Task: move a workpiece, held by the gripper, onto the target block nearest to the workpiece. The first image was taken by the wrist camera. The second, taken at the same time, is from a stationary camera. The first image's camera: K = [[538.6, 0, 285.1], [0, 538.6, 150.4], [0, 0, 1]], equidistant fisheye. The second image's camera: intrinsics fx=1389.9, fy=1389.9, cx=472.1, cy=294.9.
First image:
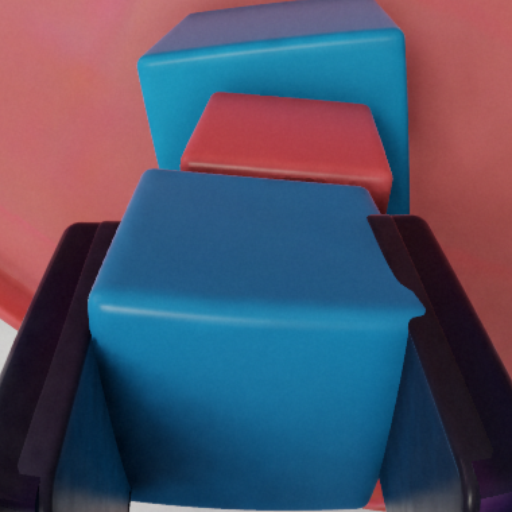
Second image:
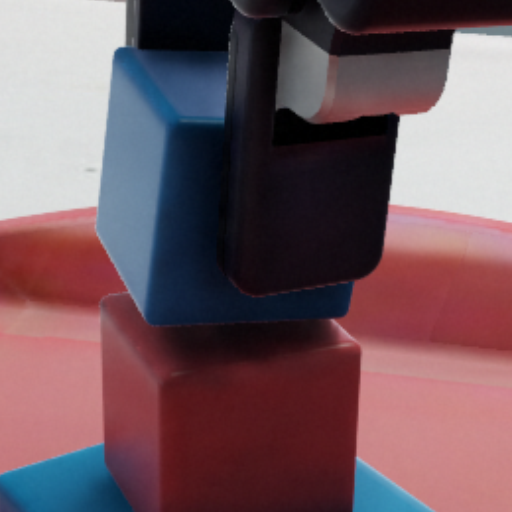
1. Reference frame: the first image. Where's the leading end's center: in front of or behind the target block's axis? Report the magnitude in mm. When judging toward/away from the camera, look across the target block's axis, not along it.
0.0 mm
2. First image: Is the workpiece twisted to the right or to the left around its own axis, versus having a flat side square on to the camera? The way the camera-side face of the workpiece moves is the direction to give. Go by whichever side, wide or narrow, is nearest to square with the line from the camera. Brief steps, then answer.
Across its leading end, its midline runs from [141, 262] to [350, 278]
Square to the camera, that would run from [142, 272] to [352, 268]
So it's rolled about 6° to the right
=> Right
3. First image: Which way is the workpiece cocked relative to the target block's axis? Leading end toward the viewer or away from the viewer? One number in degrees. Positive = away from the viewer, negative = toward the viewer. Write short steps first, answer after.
Leading end at [247, 271]
20 mm back along its center line: [249, 370]
If it were straight, that would be at [231, 381]
The difference has a component of 11.4 px toward the viewer
At about 6.0 px/mm, that's 11.4 / 6.0 = 1.9 mm
Its back end leans asin(1.9 / 20) = 5° that way, so its leading end points away from the viewer
=> 5
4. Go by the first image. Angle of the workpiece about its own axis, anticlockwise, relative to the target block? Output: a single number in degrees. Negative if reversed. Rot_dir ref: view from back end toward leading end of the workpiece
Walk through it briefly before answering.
Across its leading end, its midline runs from [141, 262] to [350, 278]
Matched to the target block, that would run from [141, 266] to [351, 274]
So it's rolled about 2° clockwise
=> -2
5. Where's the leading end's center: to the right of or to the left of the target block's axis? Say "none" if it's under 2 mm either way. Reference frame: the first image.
Left
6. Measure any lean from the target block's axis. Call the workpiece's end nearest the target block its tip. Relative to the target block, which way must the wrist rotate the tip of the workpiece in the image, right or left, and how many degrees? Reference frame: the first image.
Right, 5 degrees
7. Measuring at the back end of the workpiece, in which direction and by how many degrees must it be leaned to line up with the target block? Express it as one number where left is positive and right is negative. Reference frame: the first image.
+5°
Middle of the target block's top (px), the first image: [279, 256]
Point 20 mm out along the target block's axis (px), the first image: [272, 356]
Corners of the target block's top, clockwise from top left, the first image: [178, 156], [396, 175], [362, 334], [182, 319]
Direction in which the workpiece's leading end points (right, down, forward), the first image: [-0.07, -0.33, 0.94]
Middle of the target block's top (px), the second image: [228, 317]
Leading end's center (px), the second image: [218, 277]
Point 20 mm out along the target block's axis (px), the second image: [229, 184]
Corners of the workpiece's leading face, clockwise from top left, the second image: [92, 234], [279, 231], [350, 322], [146, 331]
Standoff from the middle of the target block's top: 4.5 mm
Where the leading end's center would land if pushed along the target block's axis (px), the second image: [218, 305]
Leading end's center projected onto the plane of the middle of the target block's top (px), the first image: [250, 253]
